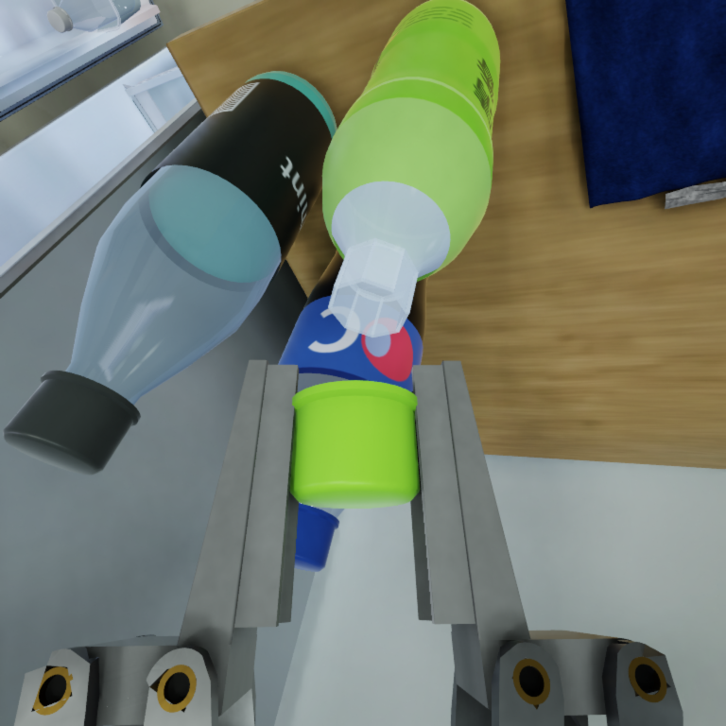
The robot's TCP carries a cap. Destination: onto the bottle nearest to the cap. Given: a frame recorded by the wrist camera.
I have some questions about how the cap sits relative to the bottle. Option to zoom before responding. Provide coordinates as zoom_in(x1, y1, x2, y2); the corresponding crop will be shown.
zoom_in(150, 120, 550, 520)
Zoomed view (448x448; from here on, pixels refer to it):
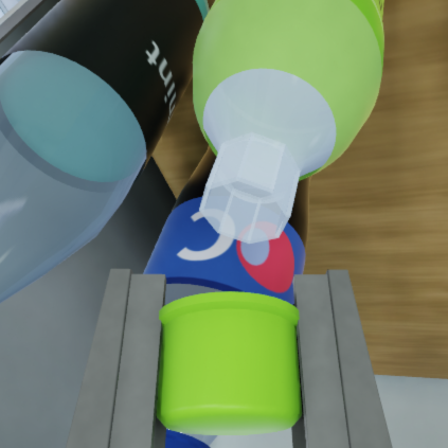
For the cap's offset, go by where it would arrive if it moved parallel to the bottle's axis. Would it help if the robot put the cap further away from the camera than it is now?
Yes
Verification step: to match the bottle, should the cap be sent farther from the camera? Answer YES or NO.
YES
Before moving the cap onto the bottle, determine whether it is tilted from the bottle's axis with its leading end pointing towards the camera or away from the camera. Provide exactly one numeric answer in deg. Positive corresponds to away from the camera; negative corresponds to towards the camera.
-7.1
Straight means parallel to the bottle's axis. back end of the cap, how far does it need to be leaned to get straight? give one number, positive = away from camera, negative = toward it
-7.1°
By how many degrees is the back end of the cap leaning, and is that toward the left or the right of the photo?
14.7°, toward the right.
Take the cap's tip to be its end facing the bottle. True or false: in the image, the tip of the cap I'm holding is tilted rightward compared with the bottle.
False
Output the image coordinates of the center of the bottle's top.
x=243, y=213
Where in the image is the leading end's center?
x=229, y=321
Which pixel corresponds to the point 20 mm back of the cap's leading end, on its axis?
x=229, y=411
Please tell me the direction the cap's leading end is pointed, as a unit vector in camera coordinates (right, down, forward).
[-0.01, -0.89, 0.46]
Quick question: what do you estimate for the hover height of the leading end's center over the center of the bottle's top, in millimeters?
38.2 mm
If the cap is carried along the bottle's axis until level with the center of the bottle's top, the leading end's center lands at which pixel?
x=261, y=204
